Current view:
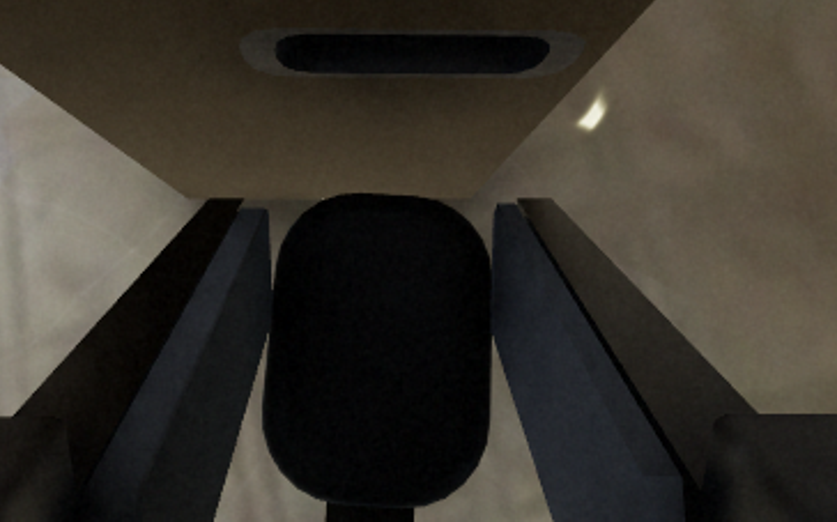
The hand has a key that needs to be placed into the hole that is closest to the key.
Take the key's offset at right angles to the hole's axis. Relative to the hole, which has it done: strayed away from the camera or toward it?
away
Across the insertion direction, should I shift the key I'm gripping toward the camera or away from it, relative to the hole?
I should shift it toward the camera.
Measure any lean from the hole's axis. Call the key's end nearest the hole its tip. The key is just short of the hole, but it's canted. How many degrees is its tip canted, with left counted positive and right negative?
-4°
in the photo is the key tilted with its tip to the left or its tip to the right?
right
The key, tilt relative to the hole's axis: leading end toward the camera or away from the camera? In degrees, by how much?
1° toward
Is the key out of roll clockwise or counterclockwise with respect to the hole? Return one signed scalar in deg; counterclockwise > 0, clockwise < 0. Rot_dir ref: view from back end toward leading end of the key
+3
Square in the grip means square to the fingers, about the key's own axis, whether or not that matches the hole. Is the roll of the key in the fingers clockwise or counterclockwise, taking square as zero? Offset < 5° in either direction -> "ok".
ok
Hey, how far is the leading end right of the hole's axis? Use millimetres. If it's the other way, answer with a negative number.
-2.9
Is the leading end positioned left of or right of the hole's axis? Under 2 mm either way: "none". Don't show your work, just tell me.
Left
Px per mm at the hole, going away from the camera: 3.9
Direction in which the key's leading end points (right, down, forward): [0.06, -0.97, 0.24]
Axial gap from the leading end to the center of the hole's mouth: 10.7 mm
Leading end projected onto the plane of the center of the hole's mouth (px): (387, 116)
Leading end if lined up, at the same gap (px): (414, 156)
